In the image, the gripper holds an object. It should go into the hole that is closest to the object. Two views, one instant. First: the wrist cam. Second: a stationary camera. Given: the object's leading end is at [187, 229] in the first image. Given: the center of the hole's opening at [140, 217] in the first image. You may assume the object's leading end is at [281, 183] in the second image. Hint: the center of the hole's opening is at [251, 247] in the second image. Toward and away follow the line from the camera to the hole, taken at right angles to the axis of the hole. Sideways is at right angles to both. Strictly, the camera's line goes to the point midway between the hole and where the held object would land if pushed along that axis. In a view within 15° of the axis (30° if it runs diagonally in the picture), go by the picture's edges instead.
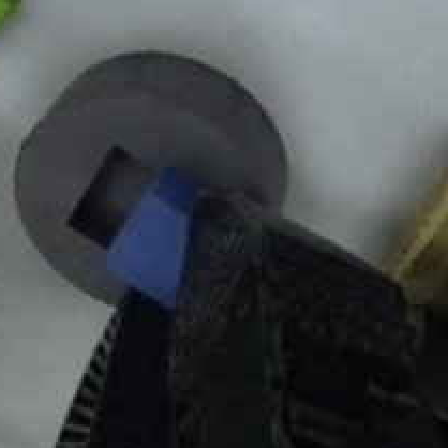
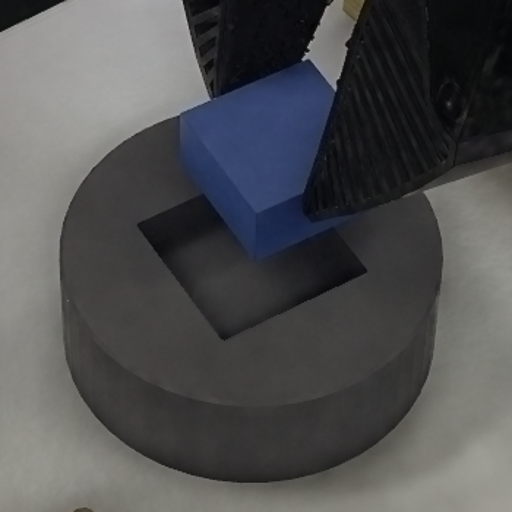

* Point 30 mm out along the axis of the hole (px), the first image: [95, 305]
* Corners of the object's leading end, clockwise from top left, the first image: [166, 162], [262, 223], [205, 289], [116, 235]
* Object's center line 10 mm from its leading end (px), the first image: [176, 256]
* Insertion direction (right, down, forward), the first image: [0.22, -0.58, 0.79]
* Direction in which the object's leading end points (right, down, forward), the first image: [0.20, -0.57, 0.80]
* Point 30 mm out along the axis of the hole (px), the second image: [255, 125]
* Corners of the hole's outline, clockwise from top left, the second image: [135, 224], [279, 158], [368, 271], [222, 341]
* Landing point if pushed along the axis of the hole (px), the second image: [281, 196]
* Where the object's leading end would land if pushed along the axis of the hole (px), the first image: [190, 221]
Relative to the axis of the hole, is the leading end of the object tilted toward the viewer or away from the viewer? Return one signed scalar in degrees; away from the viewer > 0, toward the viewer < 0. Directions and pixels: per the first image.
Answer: 1
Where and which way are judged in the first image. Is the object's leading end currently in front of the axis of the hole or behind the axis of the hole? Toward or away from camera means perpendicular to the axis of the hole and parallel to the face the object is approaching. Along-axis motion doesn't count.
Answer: In front
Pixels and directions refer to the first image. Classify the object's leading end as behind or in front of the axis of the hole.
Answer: In front
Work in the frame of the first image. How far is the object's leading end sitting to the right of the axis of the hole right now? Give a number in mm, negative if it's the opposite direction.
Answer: 11
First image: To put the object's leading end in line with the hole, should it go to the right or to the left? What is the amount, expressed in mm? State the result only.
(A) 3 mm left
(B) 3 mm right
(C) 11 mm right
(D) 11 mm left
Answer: D
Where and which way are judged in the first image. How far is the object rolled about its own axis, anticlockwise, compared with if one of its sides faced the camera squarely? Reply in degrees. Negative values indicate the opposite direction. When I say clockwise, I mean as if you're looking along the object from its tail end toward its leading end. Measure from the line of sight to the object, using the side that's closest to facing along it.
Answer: -13
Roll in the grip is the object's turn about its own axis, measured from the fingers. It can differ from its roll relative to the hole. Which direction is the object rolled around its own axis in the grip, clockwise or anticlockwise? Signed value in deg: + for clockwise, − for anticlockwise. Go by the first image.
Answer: 1
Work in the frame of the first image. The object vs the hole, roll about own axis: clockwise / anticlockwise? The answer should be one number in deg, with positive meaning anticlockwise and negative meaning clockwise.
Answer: -1
